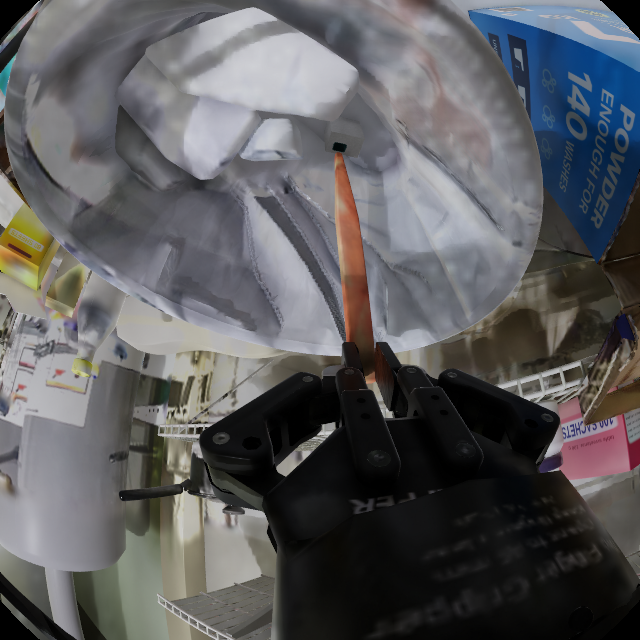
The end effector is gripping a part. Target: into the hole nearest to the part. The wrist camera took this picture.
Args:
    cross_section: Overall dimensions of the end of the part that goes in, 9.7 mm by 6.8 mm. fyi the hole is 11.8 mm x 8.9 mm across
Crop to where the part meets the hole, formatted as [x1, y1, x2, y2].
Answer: [290, 110, 390, 210]
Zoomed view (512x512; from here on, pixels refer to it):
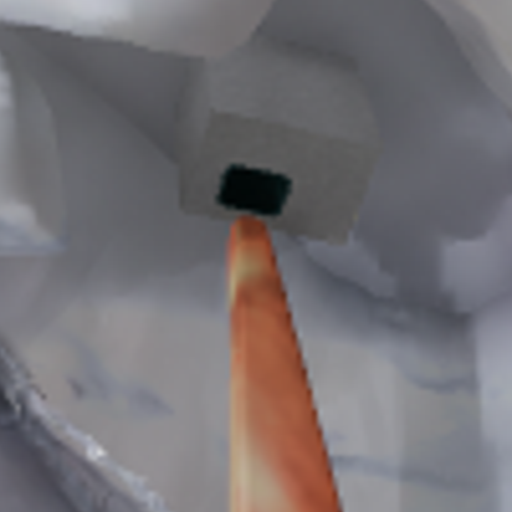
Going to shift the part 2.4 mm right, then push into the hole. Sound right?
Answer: Not yet. Swing the part's rear end 7 deg towards the camera, pivoting on its leading end. Then make that move, and slide it straight in.
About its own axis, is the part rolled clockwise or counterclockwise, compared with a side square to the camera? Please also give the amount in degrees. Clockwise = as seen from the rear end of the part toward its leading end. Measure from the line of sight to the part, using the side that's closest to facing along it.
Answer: Hard to tell from this view: probably between 32 deg clockwise and 3 deg clockwise. I'd look again from closer, or from another side.
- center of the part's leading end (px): (246,227)
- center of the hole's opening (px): (253,190)
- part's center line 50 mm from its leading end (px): (271,403)
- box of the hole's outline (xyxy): [218, 165, 290, 216]
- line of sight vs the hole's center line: 28 deg
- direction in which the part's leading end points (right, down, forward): [-0.04, -0.93, 0.37]
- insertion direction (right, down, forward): [-0.02, -0.88, 0.48]
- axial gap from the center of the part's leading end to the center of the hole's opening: 15.0 mm
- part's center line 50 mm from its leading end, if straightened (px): (266,374)
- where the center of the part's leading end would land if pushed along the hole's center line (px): (241,191)
